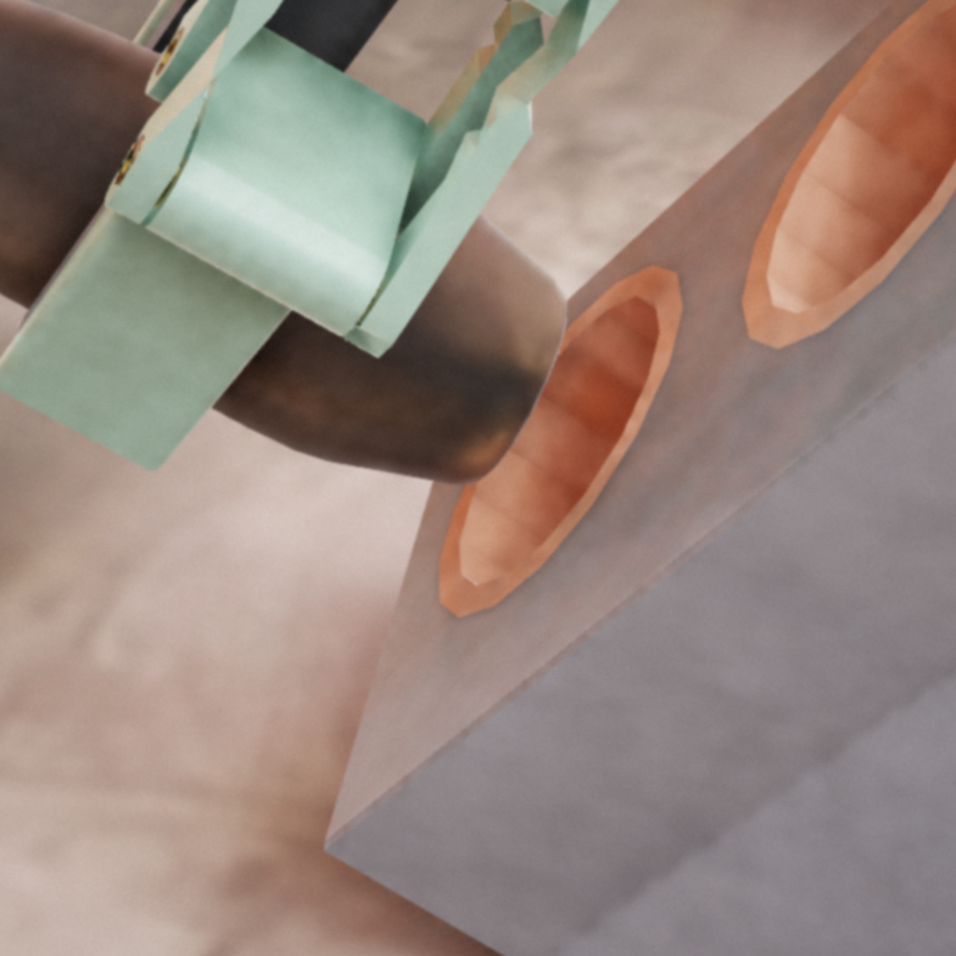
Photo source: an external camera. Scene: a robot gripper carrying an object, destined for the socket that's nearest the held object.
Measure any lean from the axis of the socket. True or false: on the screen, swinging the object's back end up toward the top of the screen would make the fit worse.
False
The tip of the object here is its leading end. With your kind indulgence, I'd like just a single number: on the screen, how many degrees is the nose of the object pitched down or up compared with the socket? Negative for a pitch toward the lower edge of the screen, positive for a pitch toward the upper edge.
+7°
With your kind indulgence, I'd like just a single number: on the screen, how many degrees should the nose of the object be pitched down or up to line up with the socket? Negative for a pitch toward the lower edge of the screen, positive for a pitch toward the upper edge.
-7°
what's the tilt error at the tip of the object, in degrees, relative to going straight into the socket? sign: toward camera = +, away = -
+6°
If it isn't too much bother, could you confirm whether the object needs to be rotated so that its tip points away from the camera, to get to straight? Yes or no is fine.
Yes
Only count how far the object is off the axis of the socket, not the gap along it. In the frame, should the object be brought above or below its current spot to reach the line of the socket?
Below
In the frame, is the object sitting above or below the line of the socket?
Above
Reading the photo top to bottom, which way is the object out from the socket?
Toward the top
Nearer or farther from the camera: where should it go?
nearer
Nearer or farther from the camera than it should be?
farther
